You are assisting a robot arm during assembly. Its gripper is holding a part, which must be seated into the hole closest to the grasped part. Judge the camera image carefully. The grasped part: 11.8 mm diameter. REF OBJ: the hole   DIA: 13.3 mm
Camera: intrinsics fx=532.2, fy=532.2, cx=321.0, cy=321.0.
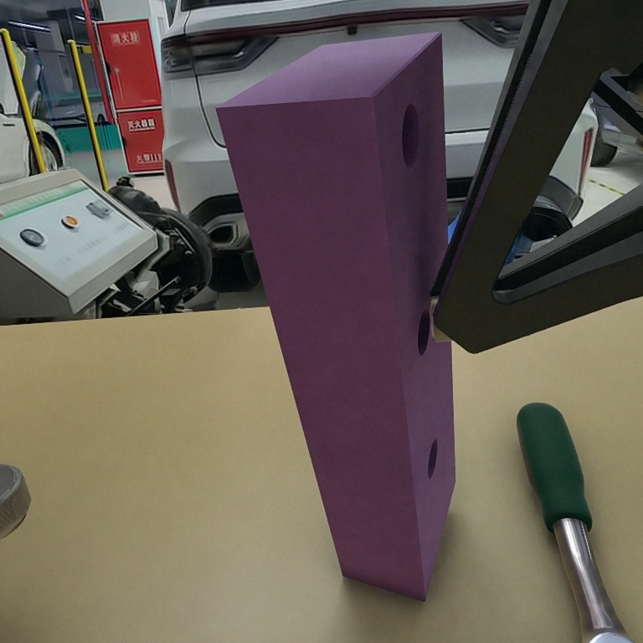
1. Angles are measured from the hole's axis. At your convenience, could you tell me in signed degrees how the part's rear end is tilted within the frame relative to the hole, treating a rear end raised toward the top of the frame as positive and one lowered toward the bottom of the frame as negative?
+10°
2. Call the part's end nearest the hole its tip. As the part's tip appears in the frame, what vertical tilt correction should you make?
Tip tilted up
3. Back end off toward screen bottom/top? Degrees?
Toward screen top, 10°
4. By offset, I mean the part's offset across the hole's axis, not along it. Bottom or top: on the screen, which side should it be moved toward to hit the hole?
bottom
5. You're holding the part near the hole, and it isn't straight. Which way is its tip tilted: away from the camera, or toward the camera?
toward
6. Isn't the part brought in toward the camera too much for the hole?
Yes
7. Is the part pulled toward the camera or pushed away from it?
pulled
